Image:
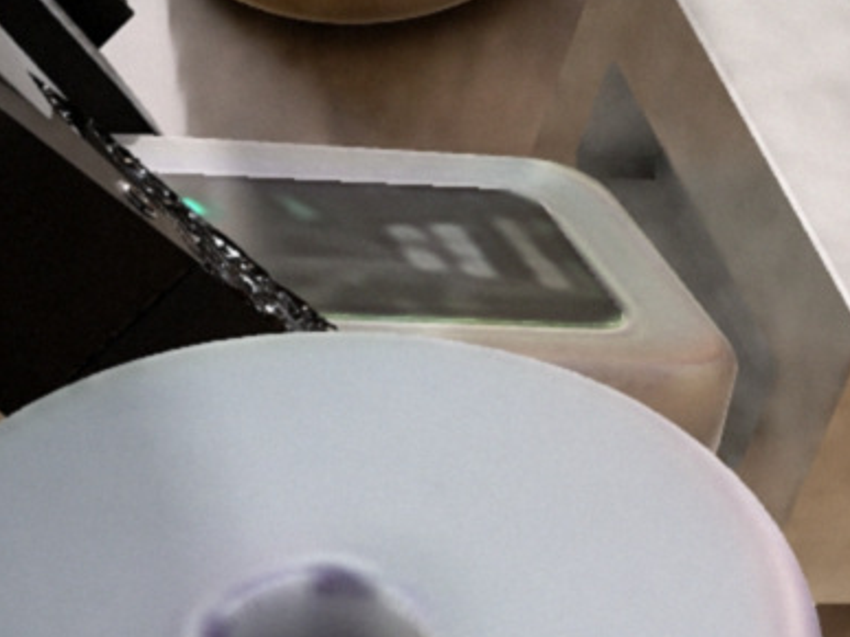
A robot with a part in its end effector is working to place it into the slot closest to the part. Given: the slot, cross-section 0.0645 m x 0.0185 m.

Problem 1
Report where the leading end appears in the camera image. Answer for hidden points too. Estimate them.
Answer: (663, 311)
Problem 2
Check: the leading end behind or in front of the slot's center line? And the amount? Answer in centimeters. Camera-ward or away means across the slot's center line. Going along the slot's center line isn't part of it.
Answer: 0.08 cm behind
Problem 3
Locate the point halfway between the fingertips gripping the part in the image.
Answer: (274, 325)
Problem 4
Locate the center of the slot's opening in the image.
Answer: (671, 262)
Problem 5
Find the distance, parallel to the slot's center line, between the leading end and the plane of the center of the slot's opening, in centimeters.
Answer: 0.05 cm
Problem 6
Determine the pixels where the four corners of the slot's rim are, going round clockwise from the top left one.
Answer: (612, 53), (781, 367), (734, 481), (570, 165)
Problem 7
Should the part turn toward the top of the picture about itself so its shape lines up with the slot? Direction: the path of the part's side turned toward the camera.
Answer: No
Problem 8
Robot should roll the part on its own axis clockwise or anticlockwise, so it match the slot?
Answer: clockwise
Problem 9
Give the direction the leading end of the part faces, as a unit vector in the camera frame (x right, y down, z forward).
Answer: [0.90, 0.02, 0.44]
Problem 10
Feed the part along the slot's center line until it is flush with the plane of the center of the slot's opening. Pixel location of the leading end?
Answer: (667, 311)
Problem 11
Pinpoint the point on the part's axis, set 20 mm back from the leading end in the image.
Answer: (522, 305)
